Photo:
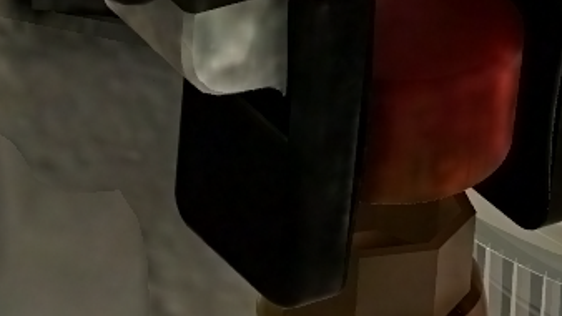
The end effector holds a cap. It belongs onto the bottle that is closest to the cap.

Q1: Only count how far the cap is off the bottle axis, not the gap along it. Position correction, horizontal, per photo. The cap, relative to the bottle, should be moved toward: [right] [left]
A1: Left

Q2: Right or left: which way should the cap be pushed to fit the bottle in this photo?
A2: It should be pushed to the left.

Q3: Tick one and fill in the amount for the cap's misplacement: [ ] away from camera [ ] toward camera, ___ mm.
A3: Toward camera, 2 mm

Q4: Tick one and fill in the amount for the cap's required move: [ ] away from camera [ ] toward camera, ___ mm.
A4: Away from camera, 2 mm
